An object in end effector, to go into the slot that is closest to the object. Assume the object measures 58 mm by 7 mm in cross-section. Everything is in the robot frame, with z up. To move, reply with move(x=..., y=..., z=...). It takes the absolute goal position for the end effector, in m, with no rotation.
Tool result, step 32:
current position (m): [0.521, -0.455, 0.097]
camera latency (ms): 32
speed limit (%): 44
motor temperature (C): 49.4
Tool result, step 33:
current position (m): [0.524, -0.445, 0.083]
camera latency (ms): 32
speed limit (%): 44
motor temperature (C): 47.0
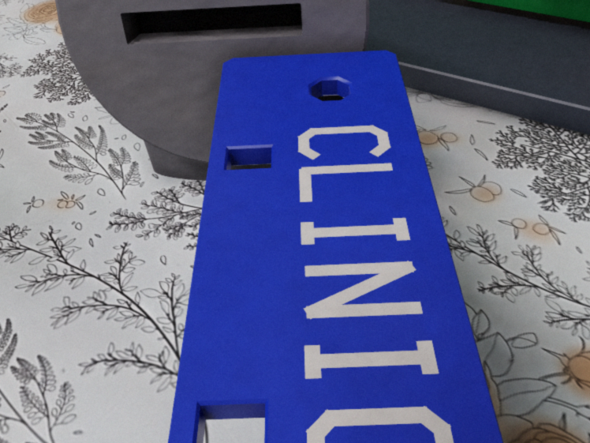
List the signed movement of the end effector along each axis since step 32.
[0.003, 0.010, -0.014]
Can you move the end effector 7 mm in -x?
move(x=0.517, y=-0.445, z=0.083)
